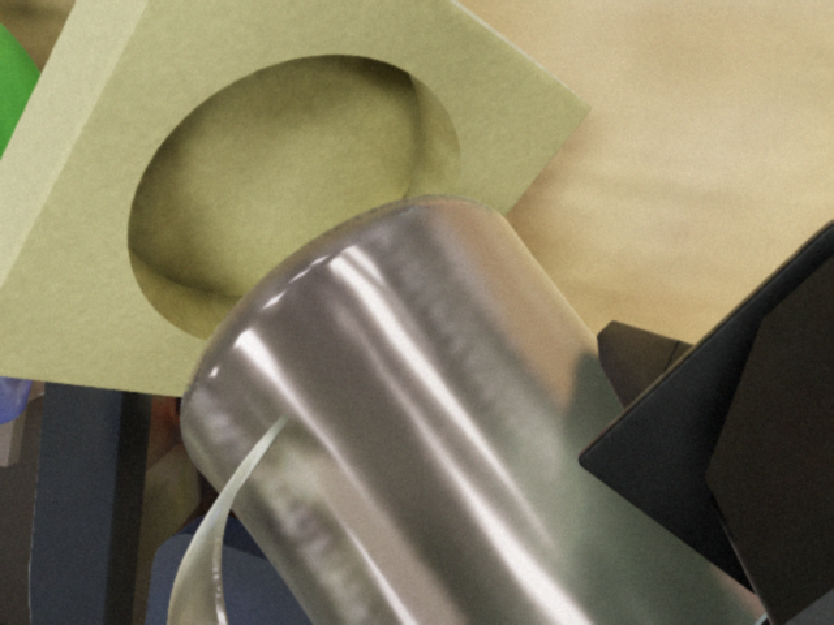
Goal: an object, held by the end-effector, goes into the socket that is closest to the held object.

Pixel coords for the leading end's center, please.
(342, 322)
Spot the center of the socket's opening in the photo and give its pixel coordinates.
(309, 220)
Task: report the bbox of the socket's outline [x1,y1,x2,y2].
[129, 55, 460, 347]
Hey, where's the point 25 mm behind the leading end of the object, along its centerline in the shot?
(413, 415)
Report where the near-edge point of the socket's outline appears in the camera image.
(228, 84)
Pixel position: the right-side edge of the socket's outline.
(457, 132)
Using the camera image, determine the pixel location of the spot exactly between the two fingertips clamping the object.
(474, 497)
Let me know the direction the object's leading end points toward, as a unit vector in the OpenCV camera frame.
[-0.59, -0.71, 0.39]
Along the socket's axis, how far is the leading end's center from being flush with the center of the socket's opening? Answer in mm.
31.2 mm
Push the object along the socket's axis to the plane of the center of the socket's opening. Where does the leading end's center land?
(288, 232)
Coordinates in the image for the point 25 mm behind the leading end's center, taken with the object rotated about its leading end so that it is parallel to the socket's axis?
(395, 412)
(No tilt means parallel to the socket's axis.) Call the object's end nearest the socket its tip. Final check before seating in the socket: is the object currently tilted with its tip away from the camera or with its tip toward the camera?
It is tilted with its tip 13.5° toward the camera.
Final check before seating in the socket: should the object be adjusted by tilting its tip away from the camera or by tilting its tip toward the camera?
It should be adjusted by tilting its tip 13.5° away from the camera.
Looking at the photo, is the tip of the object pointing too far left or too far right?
It's pointing too far left.
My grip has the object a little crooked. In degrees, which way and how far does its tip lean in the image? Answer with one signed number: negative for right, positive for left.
5.8°
